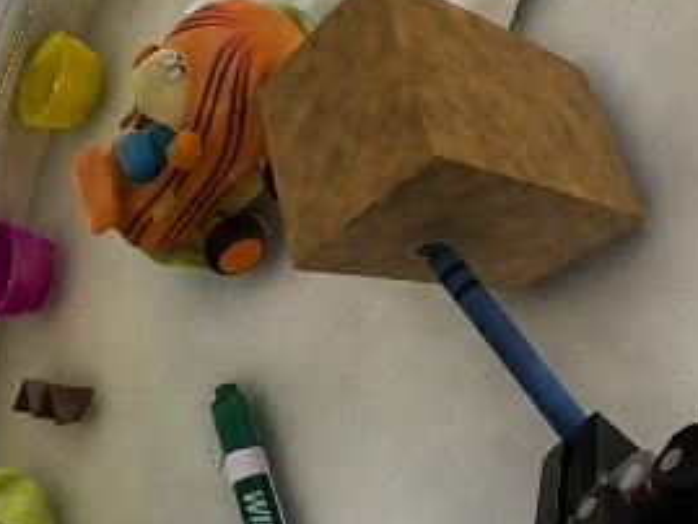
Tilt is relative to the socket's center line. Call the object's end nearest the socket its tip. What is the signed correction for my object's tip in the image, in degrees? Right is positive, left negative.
19°
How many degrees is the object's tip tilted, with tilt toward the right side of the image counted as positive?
-19°
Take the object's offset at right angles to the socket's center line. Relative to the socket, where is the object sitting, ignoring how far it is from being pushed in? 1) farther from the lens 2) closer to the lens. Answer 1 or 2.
2
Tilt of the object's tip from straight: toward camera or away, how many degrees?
Away, 4°
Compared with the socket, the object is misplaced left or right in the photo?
Right
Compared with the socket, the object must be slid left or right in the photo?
Left
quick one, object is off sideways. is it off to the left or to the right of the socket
to the right
